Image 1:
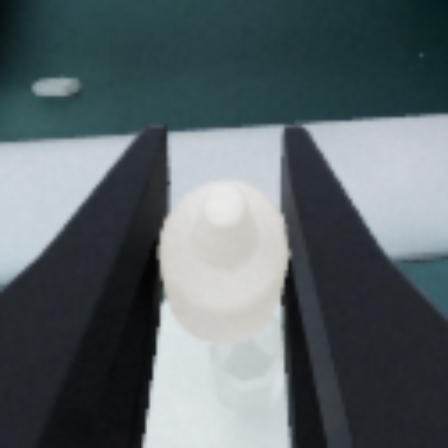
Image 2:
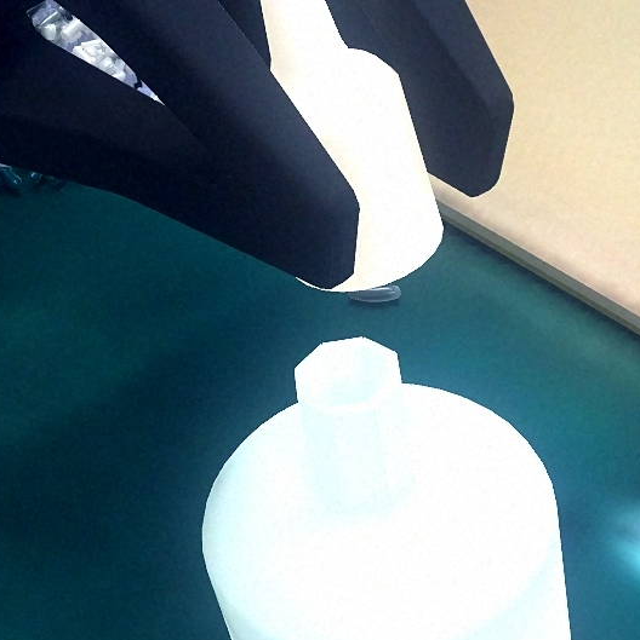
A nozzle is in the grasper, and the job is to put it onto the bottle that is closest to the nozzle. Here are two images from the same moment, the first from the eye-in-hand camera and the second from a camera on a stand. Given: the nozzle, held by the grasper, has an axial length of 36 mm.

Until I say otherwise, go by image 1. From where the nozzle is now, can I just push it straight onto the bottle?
No. Tilt the nozzle's top 7° away from the camera, pivoting on its leading end. Shift the nozzle 2.7 mm right and 3.6 mm toward the camera. Then slide it straight on.
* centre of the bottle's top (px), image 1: (247, 346)
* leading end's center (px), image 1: (224, 277)
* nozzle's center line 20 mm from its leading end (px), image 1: (220, 239)
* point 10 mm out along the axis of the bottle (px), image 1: (246, 326)
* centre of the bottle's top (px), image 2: (347, 375)
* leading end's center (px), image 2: (364, 242)
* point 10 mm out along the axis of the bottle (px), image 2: (336, 314)
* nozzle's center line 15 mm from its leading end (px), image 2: (333, 126)
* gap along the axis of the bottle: 20.9 mm
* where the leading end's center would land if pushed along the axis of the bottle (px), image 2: (385, 376)
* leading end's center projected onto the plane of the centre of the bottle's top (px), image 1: (229, 323)
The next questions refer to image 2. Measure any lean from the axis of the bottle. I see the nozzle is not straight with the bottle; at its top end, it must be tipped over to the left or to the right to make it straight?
It must be tipped to the right.
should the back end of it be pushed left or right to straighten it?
right
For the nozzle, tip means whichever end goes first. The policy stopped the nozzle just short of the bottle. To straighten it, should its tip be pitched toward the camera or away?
Its tip should be pitched away from the camera.
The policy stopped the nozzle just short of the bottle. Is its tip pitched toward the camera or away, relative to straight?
Its tip is pitched toward the camera.
